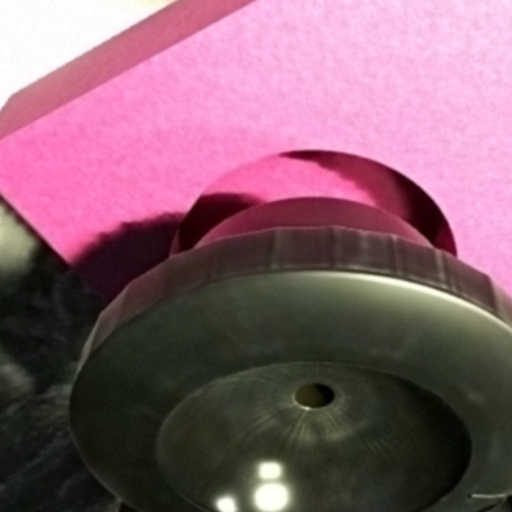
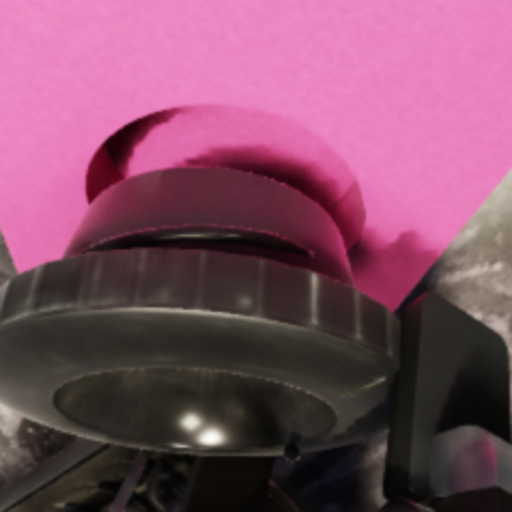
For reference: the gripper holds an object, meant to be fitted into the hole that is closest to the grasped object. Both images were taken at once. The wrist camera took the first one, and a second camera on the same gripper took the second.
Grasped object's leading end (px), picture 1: (314, 311)
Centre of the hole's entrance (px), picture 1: (310, 285)
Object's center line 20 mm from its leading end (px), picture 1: (314, 376)
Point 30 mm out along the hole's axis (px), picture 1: (314, 373)
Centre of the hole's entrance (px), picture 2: (227, 215)
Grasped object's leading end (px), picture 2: (214, 251)
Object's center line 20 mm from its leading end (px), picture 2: (207, 323)
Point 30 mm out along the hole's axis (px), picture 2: (218, 314)
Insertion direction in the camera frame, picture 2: [0.04, -0.85, 0.52]
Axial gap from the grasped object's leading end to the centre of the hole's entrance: 13.3 mm
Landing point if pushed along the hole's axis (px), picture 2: (218, 210)
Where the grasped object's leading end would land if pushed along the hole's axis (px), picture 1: (312, 275)
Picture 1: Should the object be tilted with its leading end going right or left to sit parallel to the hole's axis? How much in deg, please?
1 degree left
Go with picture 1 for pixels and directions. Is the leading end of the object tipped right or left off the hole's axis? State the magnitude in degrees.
1 degree right
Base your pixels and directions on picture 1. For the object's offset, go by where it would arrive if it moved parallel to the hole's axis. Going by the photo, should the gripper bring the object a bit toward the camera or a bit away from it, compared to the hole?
A bit away from the camera, 3.0 mm.
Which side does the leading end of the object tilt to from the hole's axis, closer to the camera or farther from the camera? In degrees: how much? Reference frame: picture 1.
1 degree closer
